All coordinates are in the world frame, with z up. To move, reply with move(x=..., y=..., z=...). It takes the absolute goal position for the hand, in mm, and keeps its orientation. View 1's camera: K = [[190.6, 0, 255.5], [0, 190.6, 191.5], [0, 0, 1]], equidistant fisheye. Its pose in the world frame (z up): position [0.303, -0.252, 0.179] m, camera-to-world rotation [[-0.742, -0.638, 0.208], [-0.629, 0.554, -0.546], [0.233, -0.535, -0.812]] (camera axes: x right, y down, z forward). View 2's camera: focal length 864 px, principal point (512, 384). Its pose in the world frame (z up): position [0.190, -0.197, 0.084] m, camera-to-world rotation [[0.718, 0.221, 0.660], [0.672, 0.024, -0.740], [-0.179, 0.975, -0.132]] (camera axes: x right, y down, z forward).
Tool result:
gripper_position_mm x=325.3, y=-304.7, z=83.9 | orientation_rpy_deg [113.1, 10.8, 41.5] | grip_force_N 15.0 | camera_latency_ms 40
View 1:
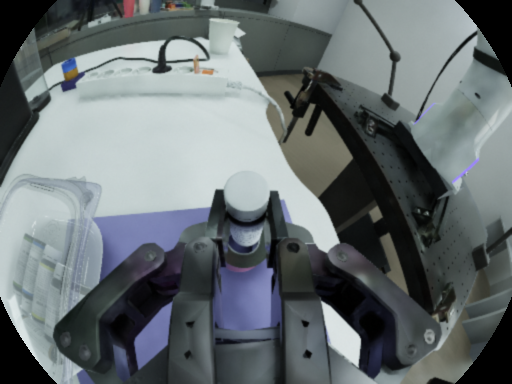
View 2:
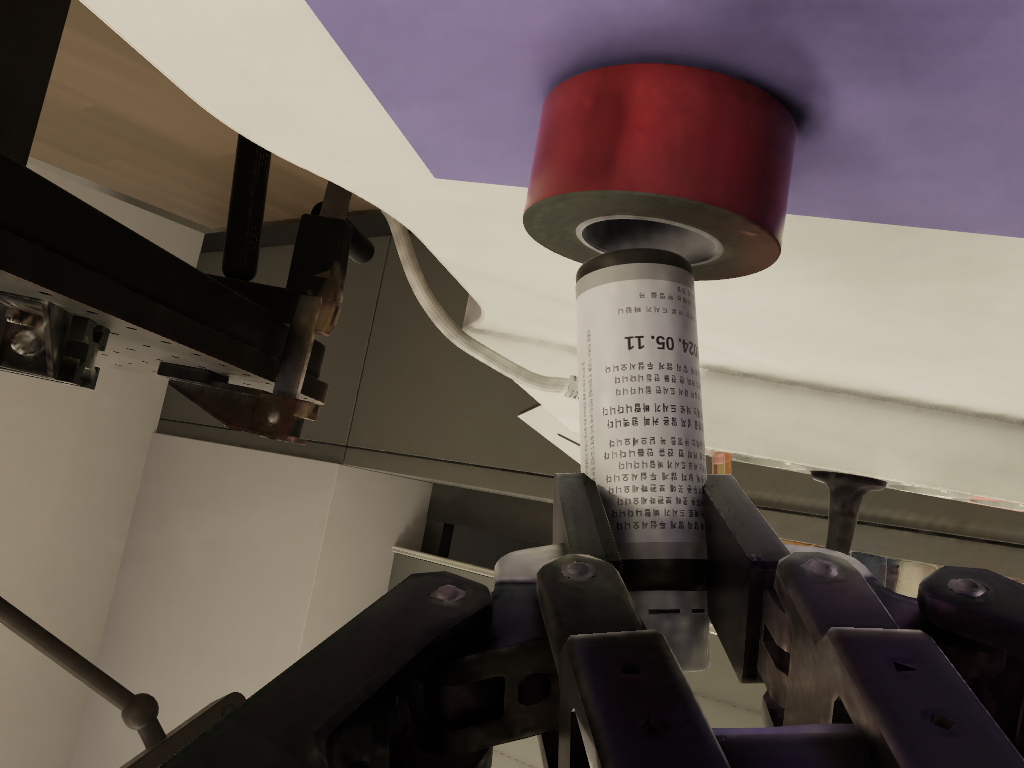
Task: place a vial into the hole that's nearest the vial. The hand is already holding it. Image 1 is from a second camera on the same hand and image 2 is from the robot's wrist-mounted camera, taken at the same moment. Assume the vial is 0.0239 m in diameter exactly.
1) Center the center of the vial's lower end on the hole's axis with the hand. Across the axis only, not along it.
move(x=324.9, y=-301.4, z=83.9)
